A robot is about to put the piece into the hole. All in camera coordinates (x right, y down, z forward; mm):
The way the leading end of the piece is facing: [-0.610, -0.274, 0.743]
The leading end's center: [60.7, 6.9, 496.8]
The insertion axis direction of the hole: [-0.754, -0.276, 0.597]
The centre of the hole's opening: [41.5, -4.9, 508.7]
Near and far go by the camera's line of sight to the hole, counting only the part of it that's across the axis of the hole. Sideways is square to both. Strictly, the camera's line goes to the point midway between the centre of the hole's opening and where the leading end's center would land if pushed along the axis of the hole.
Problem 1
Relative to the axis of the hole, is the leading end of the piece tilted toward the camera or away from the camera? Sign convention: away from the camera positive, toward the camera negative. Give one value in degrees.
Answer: 12
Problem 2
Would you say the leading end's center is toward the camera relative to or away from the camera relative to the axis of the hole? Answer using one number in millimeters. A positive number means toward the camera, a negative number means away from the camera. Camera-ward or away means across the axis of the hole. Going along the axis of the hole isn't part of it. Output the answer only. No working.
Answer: -3
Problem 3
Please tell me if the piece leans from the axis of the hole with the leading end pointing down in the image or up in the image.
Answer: Up
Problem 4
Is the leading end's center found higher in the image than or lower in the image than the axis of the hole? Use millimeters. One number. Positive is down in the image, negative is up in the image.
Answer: 5
